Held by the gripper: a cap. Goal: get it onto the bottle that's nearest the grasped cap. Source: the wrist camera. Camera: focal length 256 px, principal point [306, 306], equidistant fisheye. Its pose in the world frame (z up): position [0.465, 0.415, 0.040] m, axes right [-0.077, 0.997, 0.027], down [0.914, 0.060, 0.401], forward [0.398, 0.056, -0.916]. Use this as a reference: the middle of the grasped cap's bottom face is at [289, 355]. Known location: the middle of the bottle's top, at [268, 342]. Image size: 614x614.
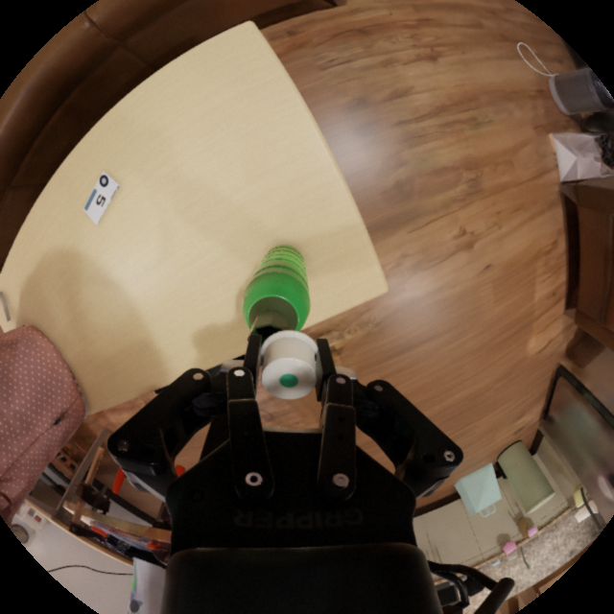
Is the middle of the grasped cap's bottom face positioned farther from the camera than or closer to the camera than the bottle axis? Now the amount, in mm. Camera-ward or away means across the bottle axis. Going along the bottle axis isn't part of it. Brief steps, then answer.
Leading end at [289, 355], bottle at [268, 342]
Gap along the axis ≈ 18.1 mm
Pushed straight on, it lands at [290, 339]
Its miss has a component of 5.6 px closer to the camera
Scale that way ≈ 1.26 px/mm
Offset = 5.6 / 1.26 = 4.4 mm
So: 4.4 mm closer
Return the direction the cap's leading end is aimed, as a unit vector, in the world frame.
[-0.03, 0.00, -1.00]
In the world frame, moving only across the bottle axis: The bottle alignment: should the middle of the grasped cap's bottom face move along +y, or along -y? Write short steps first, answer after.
Move right ≈ -14.4 mm, along [0.08, 1.00, 0.00]
Move farther from the camera ≈ 4.5 mm, along [1.00, -0.08, 0.00]
y: -14.4 × 1.0 + 4.5 × -0.08 = -14.8 mm
So: -y
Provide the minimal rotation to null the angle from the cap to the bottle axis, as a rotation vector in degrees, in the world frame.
[0, -2, 0]
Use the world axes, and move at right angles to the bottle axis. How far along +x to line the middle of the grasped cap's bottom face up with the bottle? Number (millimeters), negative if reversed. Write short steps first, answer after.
Move right ≈ -14.4 mm, along [0.08, 1.00, 0.00]
Move farther from the camera ≈ 4.5 mm, along [1.00, -0.08, 0.00]
x: -14.4 × 0.08 + 4.5 × 1.0 = 3.3 mm
So: 3.3
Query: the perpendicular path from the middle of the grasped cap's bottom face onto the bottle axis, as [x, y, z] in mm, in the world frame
[3.3, -14.7, 0.0]
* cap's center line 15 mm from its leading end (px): [289, 370]
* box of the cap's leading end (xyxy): [260, 329, 319, 377]
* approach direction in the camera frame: [-0.03, -0.40, 0.92]
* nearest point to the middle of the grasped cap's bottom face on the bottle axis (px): [265, 357]
